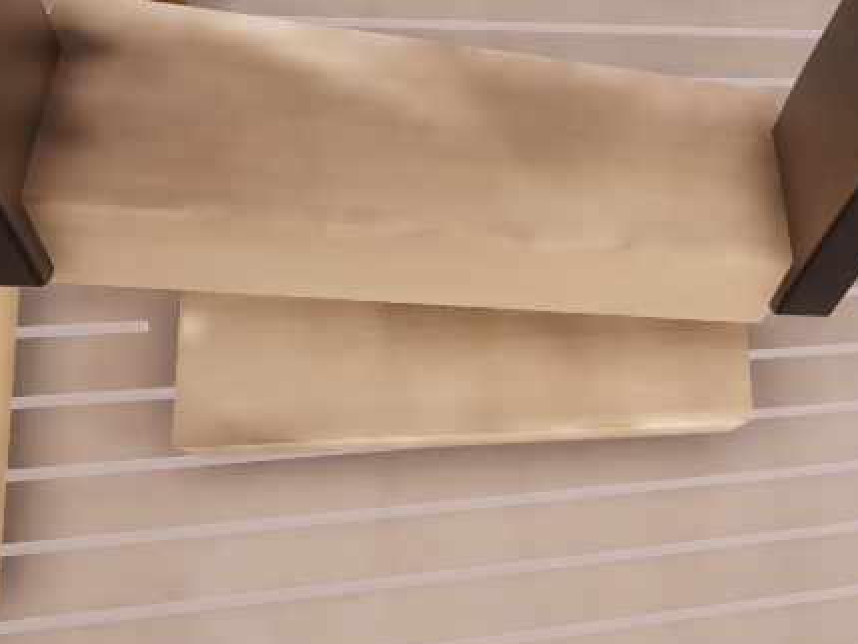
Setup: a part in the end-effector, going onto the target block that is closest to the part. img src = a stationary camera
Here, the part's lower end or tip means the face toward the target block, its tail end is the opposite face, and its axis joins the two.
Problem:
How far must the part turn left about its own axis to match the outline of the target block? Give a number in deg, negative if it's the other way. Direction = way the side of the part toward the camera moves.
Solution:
-2
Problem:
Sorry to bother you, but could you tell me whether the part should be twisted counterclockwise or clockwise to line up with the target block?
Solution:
Counterclockwise
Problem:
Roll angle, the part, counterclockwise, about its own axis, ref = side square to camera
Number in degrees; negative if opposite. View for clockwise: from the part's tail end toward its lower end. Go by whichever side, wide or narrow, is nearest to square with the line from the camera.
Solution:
5
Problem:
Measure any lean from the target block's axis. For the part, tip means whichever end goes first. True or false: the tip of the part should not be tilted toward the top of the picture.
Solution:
False
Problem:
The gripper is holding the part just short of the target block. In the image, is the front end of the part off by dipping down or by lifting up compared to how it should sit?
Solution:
down
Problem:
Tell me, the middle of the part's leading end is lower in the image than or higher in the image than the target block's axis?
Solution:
higher
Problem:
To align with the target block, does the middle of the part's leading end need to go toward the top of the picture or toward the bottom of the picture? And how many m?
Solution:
down, 0.0101 m
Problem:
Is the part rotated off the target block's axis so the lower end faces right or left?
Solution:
left
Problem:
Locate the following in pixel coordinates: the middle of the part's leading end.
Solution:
(442,211)
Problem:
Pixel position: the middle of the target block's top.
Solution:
(481,343)
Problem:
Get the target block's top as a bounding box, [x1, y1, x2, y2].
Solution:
[169, 253, 753, 450]
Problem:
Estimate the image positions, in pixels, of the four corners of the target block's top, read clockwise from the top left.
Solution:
(183,253), (741,254), (753,426), (169,450)
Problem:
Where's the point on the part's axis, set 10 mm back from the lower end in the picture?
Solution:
(450,159)
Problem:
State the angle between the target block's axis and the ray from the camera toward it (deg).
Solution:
12°
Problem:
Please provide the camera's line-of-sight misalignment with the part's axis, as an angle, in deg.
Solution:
34°
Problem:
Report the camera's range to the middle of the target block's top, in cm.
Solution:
14.5 cm
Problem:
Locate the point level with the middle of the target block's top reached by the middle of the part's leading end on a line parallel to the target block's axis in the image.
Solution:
(450,270)
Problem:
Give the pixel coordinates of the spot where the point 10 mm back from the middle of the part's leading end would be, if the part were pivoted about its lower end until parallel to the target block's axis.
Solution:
(438,181)
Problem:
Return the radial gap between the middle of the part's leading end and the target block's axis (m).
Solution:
0.0112 m
